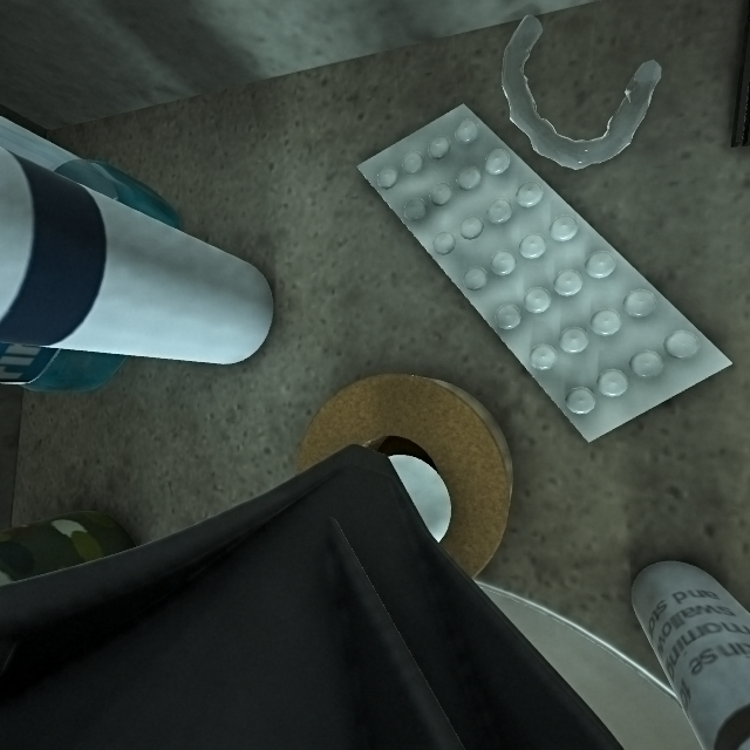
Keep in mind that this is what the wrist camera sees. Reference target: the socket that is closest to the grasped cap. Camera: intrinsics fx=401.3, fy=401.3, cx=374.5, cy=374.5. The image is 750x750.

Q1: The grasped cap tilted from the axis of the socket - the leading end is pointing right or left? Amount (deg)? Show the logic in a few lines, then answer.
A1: Leading end at x=408, y=500
10 mm back along its center line: x=393, y=510
If it were straight, that would be at x=399, y=508
The difference has a component of 5.9 px left
At about 3.25 px/mm, that's 5.9 / 3.25 = 1.8 mm
Its tail end leans asin(1.8 / 10) = 10° that way, so its leading end points right
=> Right, 10°

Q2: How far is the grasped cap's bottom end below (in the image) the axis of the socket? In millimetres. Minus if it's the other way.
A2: 2.0

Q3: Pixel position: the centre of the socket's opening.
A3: x=391, y=485

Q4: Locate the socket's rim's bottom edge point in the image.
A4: x=391, y=536

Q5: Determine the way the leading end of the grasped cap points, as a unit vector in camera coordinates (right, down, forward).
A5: [0.52, -0.02, 0.86]

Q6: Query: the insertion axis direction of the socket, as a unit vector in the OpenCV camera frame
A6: [0.35, 0.04, 0.93]

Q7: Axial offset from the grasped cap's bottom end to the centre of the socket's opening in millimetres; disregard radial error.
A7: 9.3 mm

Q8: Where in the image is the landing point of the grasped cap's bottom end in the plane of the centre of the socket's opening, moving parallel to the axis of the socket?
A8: x=416, y=493

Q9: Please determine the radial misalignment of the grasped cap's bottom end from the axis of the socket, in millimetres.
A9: 8.9 mm
